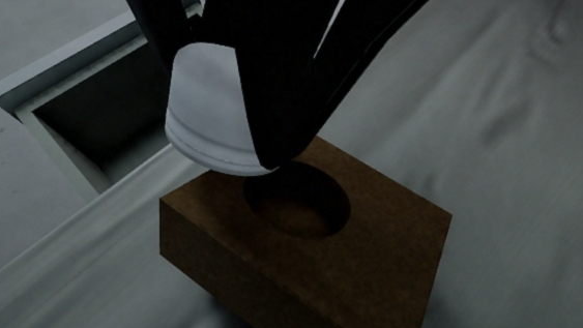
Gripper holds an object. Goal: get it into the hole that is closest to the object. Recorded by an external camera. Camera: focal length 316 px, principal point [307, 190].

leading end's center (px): [228, 139]
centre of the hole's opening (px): [299, 194]
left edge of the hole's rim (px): [244, 179]
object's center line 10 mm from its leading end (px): [237, 107]
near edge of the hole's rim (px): [293, 236]
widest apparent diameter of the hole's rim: 111 px
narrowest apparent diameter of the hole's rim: 72 px
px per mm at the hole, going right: 3.0
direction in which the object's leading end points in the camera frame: [-0.37, 0.75, 0.54]
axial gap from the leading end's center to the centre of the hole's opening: 15.2 mm
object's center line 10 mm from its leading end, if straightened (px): [233, 107]
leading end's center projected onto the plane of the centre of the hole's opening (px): [221, 180]
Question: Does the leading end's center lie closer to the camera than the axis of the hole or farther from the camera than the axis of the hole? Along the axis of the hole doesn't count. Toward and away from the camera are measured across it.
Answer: closer
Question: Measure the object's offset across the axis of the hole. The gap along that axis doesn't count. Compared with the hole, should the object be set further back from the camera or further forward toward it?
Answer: Further back
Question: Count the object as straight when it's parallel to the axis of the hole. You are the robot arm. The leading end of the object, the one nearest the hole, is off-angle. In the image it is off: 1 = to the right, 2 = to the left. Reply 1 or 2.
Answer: 2
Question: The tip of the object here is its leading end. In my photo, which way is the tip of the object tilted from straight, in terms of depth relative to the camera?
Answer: Toward the camera
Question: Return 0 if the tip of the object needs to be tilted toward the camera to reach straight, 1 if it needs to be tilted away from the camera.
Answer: 1
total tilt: 7 degrees
